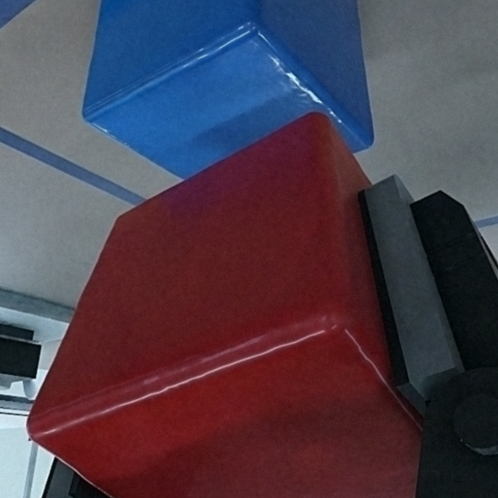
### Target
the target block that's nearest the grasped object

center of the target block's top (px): (231, 137)
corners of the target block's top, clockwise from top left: (77, 124), (254, 29), (377, 149), (217, 203)
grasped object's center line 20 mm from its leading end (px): (271, 319)
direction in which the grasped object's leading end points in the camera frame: [0.10, -0.56, 0.82]
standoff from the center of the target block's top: 26 mm
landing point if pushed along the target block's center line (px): (273, 142)
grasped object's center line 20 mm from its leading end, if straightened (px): (277, 344)

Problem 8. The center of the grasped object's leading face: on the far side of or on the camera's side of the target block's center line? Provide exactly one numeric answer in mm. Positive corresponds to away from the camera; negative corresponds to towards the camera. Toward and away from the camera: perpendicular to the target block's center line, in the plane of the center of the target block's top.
2

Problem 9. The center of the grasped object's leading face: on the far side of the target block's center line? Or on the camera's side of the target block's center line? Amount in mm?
2 mm to the far side

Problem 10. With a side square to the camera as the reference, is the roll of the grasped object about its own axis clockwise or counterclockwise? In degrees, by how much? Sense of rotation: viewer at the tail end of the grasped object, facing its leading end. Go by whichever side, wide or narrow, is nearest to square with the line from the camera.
34° counterclockwise

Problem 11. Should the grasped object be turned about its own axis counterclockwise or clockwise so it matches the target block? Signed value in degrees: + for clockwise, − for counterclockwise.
-2

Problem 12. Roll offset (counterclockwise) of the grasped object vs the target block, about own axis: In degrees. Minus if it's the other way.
-2

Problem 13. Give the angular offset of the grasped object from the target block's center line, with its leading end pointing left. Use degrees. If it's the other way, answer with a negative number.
-4

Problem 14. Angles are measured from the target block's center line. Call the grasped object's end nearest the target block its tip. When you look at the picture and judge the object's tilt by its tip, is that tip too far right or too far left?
The tip is too far right.

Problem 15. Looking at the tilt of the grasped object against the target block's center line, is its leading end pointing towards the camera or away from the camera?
away

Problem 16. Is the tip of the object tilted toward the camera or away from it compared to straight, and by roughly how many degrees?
Away from the camera, 28°
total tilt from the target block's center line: 28°
